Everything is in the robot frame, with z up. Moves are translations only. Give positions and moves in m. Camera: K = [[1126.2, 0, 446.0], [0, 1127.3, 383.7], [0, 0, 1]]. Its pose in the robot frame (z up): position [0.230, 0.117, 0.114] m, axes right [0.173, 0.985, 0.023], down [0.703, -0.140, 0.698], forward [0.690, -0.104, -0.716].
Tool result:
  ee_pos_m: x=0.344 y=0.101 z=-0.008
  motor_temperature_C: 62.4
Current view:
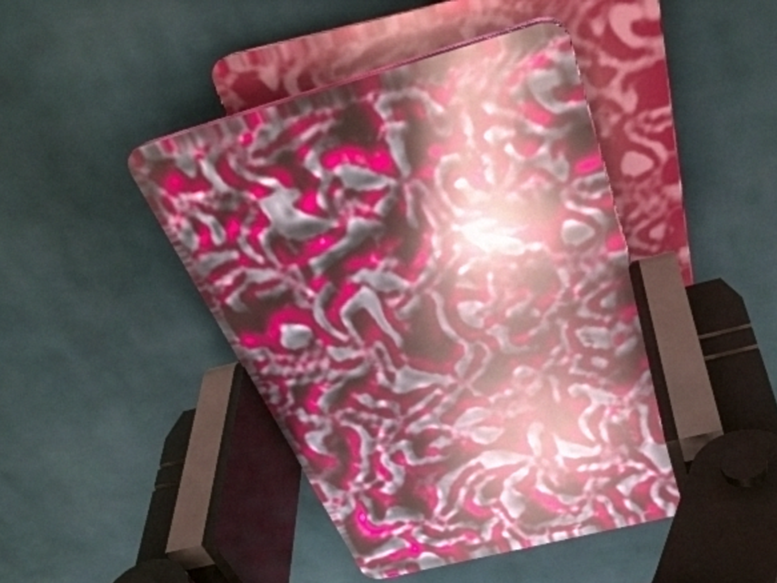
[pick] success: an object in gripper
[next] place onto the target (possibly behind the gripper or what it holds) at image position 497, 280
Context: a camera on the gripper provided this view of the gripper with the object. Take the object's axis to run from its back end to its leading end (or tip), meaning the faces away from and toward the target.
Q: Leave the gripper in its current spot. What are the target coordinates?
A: x=0.344 y=0.101 z=-0.008

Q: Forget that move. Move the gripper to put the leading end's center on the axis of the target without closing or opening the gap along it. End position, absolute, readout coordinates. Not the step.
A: x=0.341 y=0.109 z=-0.008
